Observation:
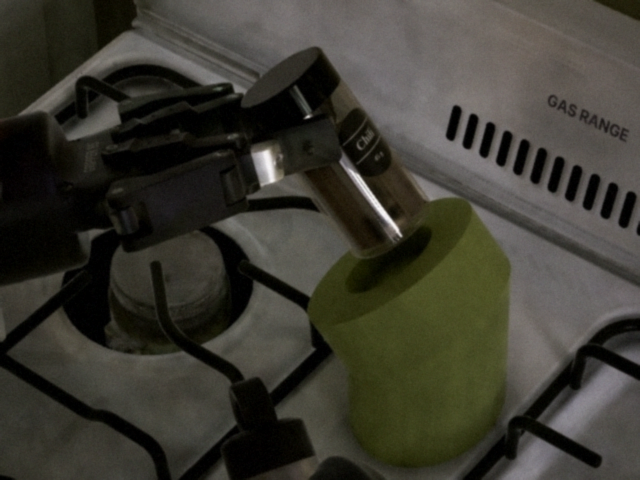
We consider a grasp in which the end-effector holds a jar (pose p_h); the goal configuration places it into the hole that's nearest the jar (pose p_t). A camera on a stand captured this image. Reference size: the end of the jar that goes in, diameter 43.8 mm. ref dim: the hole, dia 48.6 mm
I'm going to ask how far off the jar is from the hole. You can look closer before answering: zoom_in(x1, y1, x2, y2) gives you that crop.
zoom_in(180, 0, 520, 340)
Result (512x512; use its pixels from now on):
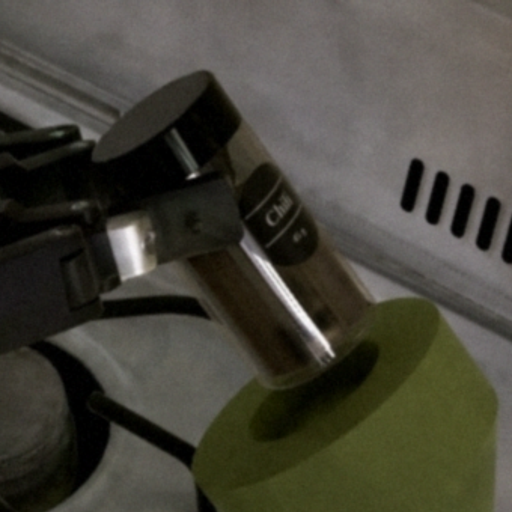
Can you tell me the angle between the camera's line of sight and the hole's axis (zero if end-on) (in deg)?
70 degrees
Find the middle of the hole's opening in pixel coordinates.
(313, 390)
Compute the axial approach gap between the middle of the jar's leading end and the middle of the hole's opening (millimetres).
10.5 mm
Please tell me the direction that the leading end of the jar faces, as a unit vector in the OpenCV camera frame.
[0.57, 0.76, 0.32]
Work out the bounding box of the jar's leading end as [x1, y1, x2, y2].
[263, 302, 379, 392]
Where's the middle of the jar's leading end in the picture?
(321, 347)
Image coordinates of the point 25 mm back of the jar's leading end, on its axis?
(275, 285)
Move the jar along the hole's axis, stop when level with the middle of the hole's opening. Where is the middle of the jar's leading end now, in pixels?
(340, 373)
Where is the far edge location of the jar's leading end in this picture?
(307, 328)
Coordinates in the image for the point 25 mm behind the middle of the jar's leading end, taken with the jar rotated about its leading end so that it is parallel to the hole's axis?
(276, 284)
